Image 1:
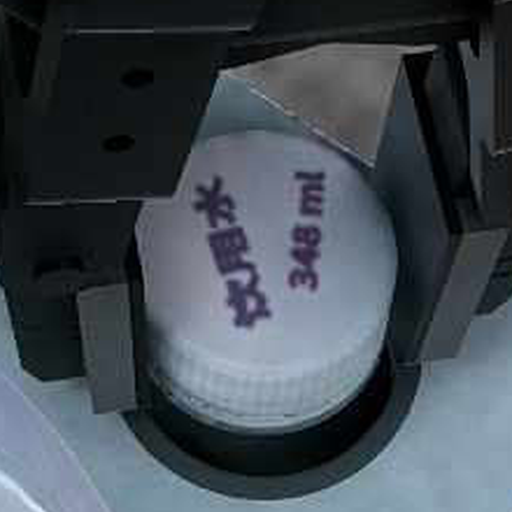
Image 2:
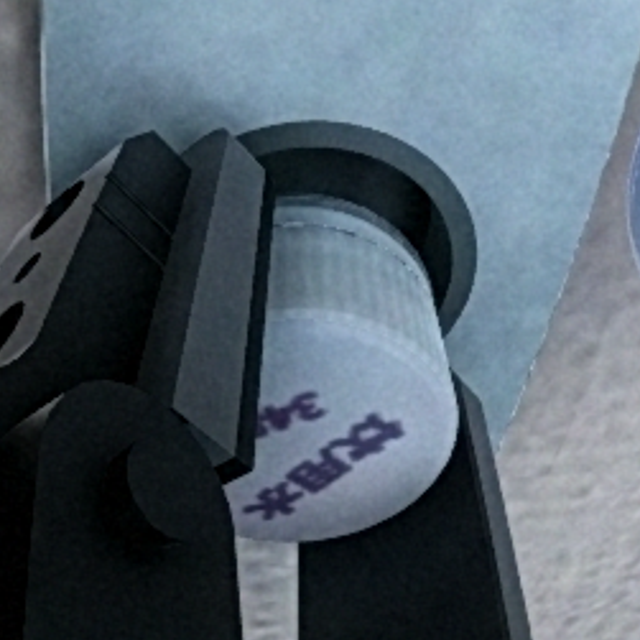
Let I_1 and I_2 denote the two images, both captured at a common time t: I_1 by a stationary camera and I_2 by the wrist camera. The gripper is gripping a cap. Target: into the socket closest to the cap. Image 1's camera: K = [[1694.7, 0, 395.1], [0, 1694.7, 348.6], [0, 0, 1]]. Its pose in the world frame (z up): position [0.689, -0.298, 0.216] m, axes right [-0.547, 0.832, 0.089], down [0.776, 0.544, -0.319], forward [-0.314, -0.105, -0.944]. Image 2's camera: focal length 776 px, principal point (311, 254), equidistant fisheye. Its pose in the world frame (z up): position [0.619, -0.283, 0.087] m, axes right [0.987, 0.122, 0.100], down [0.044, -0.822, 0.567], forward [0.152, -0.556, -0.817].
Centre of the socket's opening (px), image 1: (265, 345)
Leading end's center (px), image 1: (259, 312)
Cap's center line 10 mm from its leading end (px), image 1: (264, 281)
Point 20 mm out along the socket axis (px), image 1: (268, 288)
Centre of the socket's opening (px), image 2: (306, 281)
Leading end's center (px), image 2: (289, 319)
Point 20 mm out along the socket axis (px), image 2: (327, 412)
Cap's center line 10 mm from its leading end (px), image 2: (292, 381)
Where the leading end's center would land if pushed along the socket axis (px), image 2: (286, 297)
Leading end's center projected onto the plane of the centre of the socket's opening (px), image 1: (258, 323)

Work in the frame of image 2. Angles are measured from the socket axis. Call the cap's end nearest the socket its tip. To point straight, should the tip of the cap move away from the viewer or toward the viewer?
toward

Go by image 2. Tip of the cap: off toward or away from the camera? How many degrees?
Away, 2°

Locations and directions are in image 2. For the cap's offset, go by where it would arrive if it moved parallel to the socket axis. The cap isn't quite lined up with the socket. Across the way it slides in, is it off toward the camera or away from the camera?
away

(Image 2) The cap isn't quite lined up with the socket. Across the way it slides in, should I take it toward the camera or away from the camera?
toward

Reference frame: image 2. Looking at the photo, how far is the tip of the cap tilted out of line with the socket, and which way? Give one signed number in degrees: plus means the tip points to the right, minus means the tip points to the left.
3°

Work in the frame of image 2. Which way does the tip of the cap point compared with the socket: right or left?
Right

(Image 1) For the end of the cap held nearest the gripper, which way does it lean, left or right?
right

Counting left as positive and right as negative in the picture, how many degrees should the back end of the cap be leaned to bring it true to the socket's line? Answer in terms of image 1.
3°
